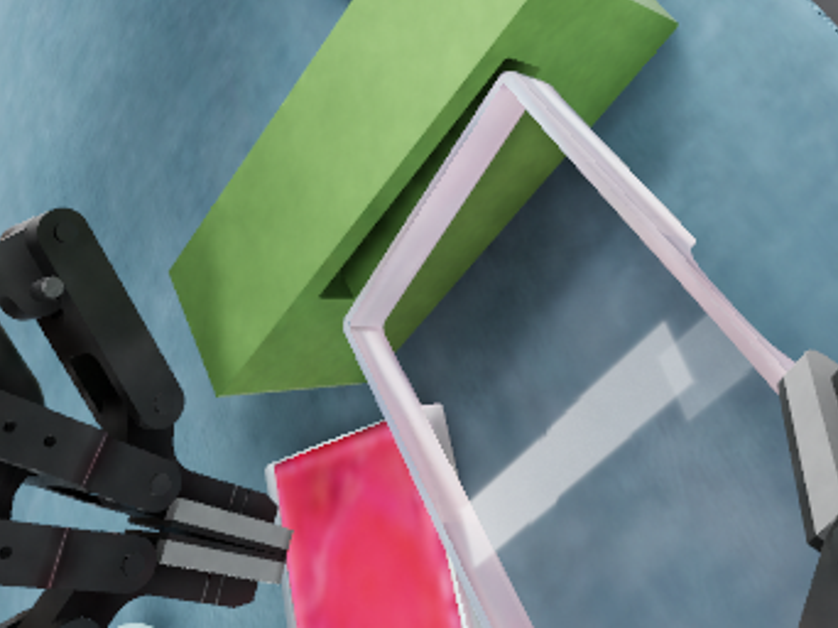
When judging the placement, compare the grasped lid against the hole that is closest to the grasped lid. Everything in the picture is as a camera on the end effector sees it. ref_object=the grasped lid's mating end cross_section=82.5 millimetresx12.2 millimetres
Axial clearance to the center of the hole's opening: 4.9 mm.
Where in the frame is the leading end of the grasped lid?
(434, 205)

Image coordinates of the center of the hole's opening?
(423, 188)

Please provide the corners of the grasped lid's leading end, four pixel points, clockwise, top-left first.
(501, 66), (538, 79), (377, 324), (338, 321)

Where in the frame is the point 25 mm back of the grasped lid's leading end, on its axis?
(479, 274)

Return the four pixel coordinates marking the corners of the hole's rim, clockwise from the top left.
(506, 56), (541, 68), (354, 298), (316, 298)

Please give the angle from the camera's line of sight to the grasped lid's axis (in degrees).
48

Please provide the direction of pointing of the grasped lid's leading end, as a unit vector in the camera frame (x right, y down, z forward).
[-0.47, -0.59, 0.66]

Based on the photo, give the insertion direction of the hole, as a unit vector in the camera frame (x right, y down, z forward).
[-0.50, -0.69, 0.52]

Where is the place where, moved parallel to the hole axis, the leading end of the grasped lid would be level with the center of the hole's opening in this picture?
(425, 191)

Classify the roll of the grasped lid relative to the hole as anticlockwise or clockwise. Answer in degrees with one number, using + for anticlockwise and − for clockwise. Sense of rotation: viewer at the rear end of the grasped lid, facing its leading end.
2

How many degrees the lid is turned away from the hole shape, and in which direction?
2° counterclockwise

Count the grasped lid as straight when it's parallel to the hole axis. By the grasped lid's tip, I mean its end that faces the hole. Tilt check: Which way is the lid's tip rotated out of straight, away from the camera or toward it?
The tip is rotated 10° away from the camera.

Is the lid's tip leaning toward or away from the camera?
It's leaning away from the camera.
